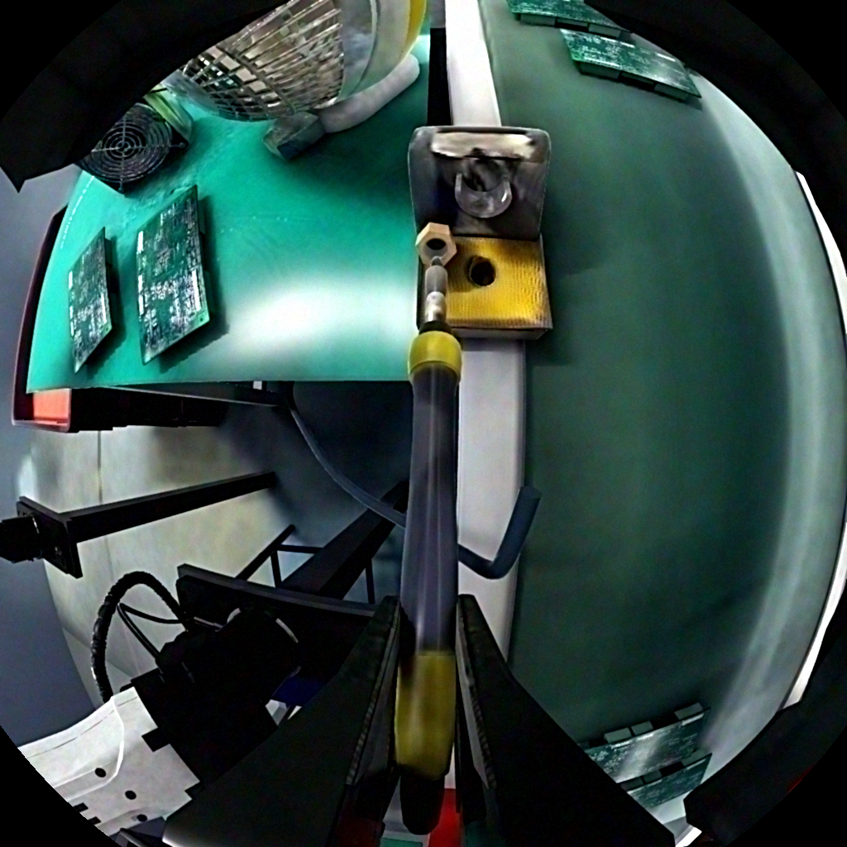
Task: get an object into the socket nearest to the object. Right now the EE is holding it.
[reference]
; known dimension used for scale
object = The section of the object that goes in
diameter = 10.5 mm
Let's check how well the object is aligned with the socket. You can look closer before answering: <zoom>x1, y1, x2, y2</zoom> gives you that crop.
<zoom>380, 210, 480, 310</zoom>
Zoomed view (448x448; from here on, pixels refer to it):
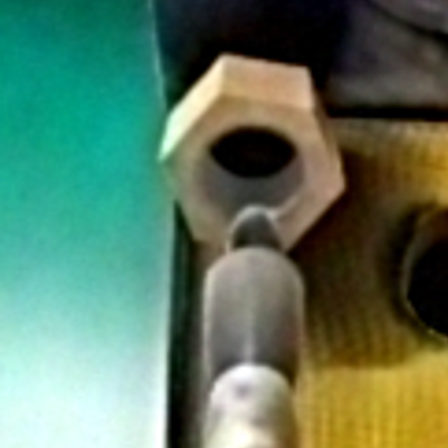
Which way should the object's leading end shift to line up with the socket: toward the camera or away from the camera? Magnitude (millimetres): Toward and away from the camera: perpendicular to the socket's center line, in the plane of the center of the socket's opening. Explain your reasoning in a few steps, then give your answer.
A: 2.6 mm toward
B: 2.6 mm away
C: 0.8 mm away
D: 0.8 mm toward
Leading end at x=255, y=212, socket at x=252, y=174
Gap along the axis ≈ 7.6 mm
Pushed straight in, it lands at x=255, y=194
Its miss has a component of 19.9 px away from the camera
Scale that way ≈ 7.69 px/mm
Offset = 19.9 / 7.69 = 2.6 mm
Answer: A
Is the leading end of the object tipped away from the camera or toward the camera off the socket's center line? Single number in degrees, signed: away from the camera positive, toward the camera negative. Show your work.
If it were straight, the object would be seen about 17° from end-on
It's seen about 31° from end-on
Its tail end leans 31 - 17 = 14° away from the camera, so its leading end points toward the camera
Answer: -14
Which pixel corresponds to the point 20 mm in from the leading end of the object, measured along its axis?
x=254, y=304
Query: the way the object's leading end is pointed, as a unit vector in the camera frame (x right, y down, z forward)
[0.03, -0.84, 0.54]
